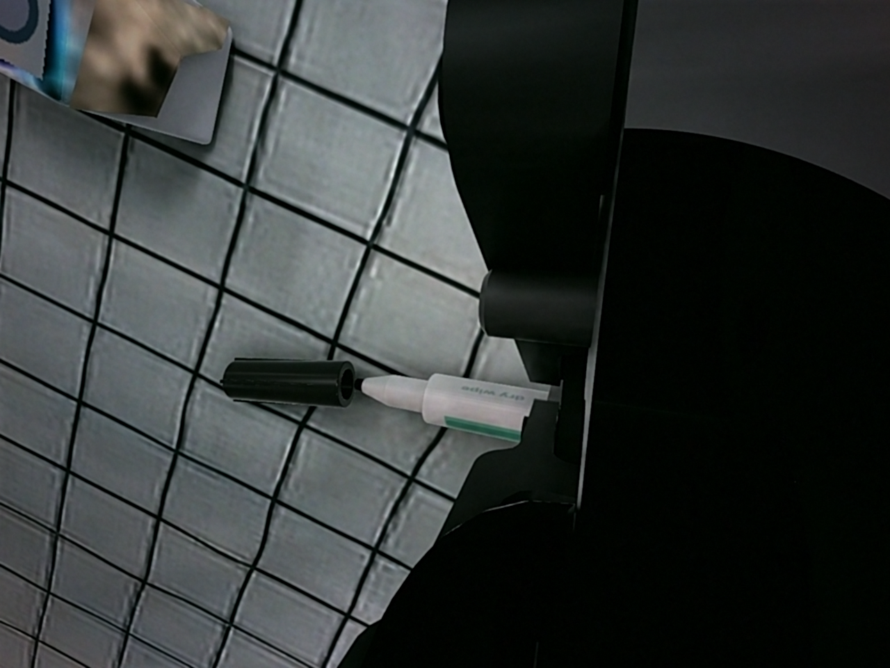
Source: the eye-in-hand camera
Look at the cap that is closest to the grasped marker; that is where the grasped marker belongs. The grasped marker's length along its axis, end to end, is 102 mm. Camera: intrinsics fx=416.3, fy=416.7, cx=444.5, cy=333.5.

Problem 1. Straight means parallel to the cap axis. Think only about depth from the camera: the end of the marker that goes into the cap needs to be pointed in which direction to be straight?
Toward the camera
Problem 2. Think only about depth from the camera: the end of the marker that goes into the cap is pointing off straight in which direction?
Away from the camera
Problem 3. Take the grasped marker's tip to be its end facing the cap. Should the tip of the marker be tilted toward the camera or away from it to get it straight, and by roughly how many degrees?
Toward the camera, 11°
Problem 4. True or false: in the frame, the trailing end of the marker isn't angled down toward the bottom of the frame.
False
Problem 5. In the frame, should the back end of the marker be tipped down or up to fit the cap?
up
